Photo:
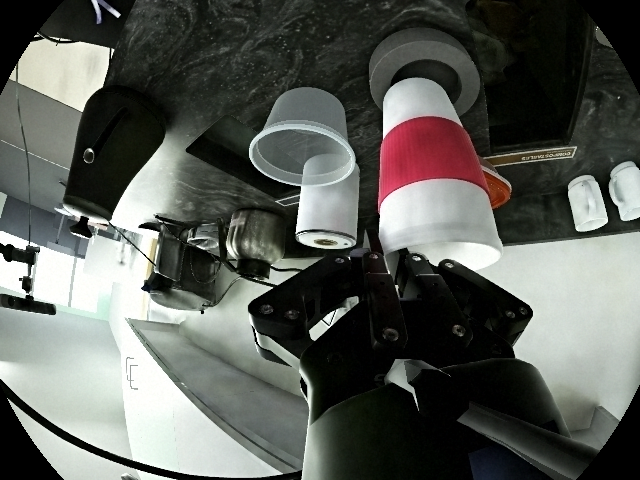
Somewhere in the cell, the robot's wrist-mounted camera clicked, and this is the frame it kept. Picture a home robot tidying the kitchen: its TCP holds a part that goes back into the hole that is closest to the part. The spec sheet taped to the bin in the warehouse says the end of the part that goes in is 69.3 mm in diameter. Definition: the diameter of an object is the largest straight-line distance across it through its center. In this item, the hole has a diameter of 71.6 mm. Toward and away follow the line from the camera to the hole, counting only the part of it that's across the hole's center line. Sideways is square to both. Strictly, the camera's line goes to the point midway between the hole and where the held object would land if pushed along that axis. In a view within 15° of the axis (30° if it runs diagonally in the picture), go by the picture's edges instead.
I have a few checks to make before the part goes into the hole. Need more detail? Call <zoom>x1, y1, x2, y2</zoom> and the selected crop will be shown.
<zoom>290, 40, 640, 390</zoom>
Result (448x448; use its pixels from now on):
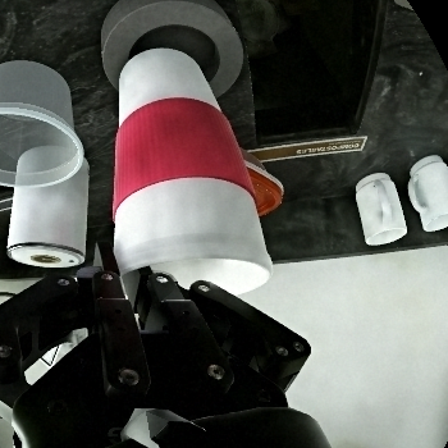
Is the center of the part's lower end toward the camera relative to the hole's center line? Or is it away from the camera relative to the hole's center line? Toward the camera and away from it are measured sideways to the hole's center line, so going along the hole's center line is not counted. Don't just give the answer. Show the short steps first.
Leading end at (161, 82), hole at (174, 62)
Gap along the axis ≈ 3.9 mm
Pushed straight in, it lands at (160, 79)
Its miss has a component of 13.9 px away from the camera
Scale that way ≈ 0.95 px/mm
Offset = 13.9 / 0.95 = 14.6 mm
Answer: away
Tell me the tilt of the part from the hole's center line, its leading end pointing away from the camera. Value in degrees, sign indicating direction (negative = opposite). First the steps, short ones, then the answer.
Leading end at (161, 82)
50 mm back along its center line: (171, 126)
If it were straight, that would be at (170, 129)
The difference has a component of 2.8 px toward the camera
At about 0.9 px/mm, that's 2.8 / 0.9 = 3.1 mm
Its back end leans asin(3.1 / 50) = 4° that way, so its leading end points away from the camera
Answer: 4
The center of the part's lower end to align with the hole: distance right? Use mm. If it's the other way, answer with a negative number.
14.1
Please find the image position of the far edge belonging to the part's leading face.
(168, 111)
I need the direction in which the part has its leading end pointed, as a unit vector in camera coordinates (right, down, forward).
[0.10, -0.94, 0.33]
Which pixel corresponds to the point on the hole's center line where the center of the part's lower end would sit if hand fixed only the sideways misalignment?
(175, 66)
